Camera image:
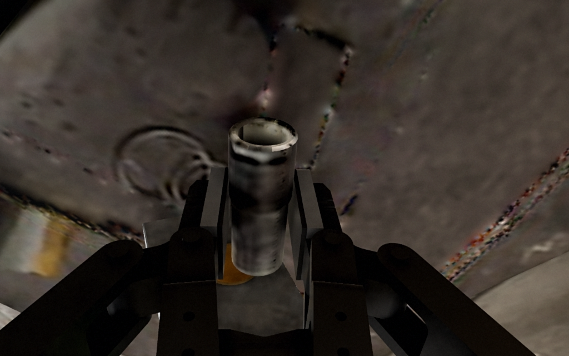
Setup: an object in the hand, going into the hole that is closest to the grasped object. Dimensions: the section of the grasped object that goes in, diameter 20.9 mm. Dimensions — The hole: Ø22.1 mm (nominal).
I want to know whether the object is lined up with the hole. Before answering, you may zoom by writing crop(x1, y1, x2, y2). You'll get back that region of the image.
crop(120, 36, 440, 356)
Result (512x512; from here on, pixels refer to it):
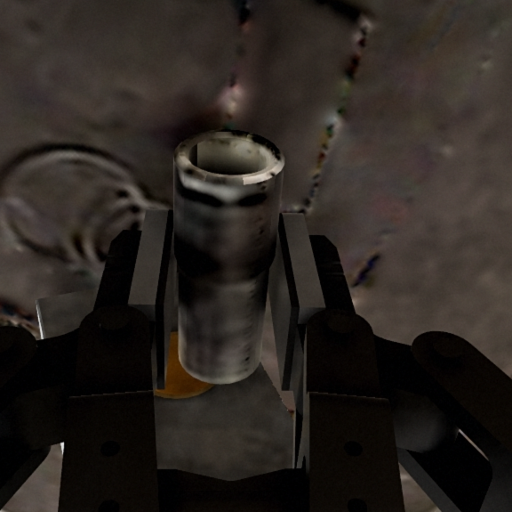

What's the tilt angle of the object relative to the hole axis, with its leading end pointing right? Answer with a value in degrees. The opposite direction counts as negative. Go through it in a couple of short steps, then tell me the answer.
Leading end at (219, 356)
50 mm back along its center line: (227, 187)
If it were straight, that would be at (227, 184)
The difference has a component of 0.5 px right
At about 4.69 px/mm, that's 0.5 / 4.69 = 0.1 mm
Its tail end leans asin(0.1 / 50) = 0° that way
Answer: 0

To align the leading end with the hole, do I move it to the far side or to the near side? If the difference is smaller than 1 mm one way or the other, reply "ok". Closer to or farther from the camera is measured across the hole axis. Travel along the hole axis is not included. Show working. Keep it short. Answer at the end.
Leading end at (219, 356), hole at (178, 363)
Gap along the axis ≈ 7.7 mm
Pushed straight in, it lands at (218, 378)
Its miss has a component of 14.9 px to the near side
Scale that way ≈ 2.75 px/mm
Offset = 14.9 / 2.75 = 5.4 mm
Answer: far side

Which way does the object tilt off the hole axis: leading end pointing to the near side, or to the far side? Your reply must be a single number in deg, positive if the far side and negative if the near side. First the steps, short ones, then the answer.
If it were straight, the object would be seen about 46° from end-on
It's seen about 45° from end-on
Its tail end leans 46 - 45 = 1° to the near side, so its leading end points to the far side
Answer: 1

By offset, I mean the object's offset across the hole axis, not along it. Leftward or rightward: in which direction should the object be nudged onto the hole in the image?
Leftward

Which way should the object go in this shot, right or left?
It should go left.

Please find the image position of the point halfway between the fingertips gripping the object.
(223, 260)

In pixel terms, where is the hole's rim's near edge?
(176, 394)

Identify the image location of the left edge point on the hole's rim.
(135, 363)

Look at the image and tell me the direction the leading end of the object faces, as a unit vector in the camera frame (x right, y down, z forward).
[-0.07, 0.82, 0.56]
